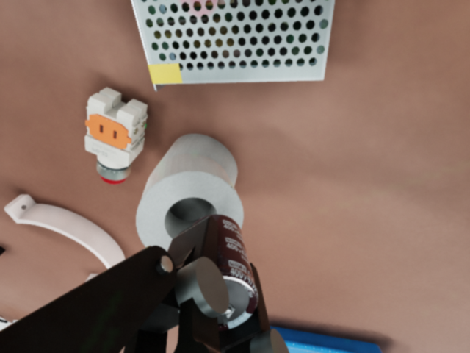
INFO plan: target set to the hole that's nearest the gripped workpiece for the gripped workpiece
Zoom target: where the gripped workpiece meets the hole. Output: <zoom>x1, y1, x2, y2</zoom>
<zoom>140, 160, 280, 300</zoom>
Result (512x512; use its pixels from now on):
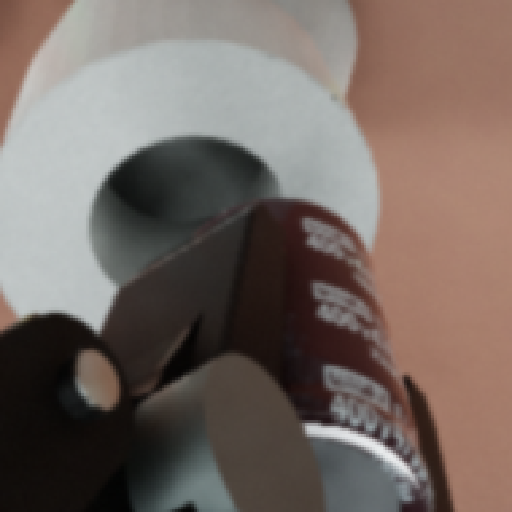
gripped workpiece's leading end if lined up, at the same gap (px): (195, 280)
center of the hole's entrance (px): (190, 225)
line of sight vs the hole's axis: 30°
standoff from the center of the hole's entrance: 16.9 mm
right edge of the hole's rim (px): (287, 208)
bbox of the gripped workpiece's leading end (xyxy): [173, 194, 372, 363]
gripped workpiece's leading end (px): (274, 282)
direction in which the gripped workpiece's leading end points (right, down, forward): [-0.12, -0.35, 0.93]

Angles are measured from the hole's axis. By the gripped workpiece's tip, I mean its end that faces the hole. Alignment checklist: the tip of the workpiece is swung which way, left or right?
right

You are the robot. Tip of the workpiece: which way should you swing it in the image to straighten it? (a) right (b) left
b

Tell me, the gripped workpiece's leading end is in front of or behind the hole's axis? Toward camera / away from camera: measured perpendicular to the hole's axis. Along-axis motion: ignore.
behind

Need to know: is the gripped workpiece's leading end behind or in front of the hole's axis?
behind
